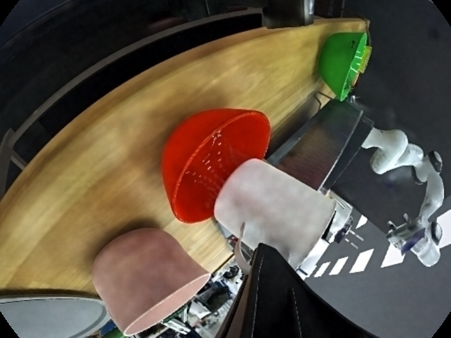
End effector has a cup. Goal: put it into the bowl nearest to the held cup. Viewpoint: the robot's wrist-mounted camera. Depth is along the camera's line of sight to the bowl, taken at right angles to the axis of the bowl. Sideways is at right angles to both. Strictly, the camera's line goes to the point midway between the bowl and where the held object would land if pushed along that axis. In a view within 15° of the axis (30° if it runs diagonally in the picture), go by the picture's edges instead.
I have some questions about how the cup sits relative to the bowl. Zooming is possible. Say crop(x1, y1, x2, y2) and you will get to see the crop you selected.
crop(130, 30, 380, 280)
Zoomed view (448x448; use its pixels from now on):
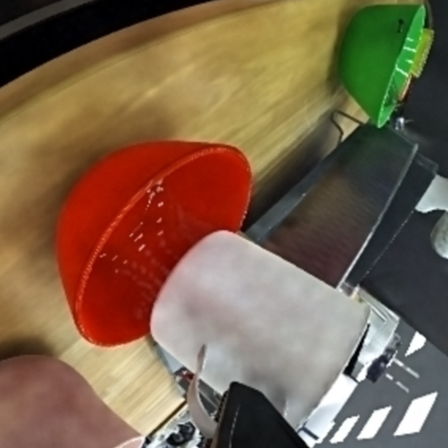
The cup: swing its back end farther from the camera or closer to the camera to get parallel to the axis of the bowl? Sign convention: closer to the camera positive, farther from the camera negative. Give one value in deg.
-3
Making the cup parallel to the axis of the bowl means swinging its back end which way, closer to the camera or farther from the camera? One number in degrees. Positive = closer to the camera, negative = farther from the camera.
-3
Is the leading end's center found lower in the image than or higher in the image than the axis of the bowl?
Lower
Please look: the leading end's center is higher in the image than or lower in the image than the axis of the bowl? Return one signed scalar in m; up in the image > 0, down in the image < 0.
-0.0056
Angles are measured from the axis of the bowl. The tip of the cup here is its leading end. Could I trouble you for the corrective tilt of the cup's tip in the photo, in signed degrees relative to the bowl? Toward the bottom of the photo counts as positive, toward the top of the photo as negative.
-5°
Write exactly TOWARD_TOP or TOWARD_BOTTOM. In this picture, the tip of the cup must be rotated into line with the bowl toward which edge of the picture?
TOWARD_TOP
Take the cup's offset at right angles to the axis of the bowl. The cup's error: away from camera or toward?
Away from the camera.
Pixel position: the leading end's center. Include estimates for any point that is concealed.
(193,286)
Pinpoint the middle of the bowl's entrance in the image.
(175,257)
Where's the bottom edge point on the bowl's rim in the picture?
(105,343)
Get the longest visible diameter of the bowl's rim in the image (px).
230 px
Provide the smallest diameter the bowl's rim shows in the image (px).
102 px
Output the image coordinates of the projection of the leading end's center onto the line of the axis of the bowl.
(187,266)
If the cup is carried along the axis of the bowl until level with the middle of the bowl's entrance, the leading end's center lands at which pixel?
(182,277)
